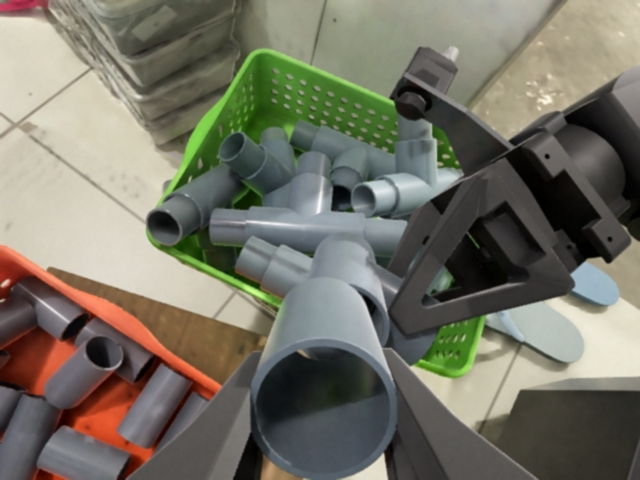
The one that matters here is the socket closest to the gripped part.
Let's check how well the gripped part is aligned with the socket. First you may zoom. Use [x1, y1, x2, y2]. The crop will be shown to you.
[140, 100, 520, 480]
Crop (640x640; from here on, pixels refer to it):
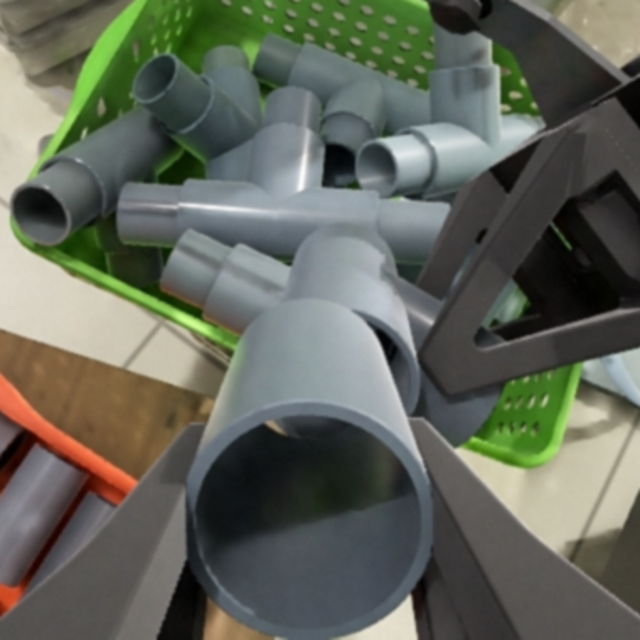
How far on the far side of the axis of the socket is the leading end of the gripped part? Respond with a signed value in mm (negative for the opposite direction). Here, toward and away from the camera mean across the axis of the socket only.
-12.8
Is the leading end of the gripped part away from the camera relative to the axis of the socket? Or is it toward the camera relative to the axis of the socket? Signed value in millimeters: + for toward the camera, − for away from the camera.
12.8
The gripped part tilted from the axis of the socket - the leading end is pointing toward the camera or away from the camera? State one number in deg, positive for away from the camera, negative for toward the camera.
6
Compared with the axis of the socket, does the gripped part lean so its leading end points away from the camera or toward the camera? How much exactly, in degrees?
Away, 6 degrees
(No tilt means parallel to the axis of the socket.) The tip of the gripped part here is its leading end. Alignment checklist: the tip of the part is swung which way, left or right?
left
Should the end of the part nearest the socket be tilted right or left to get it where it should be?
right
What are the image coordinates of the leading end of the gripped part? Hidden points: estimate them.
x=308, y=373
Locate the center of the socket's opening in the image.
x=339, y=382
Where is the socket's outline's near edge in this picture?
x=345, y=316
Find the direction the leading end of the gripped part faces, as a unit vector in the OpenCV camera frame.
[0.01, -0.12, 0.99]
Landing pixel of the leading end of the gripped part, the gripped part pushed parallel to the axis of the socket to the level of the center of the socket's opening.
x=315, y=329
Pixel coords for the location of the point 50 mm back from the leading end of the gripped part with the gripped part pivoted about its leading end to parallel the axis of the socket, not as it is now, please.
x=285, y=535
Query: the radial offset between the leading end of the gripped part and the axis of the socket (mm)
14.5 mm
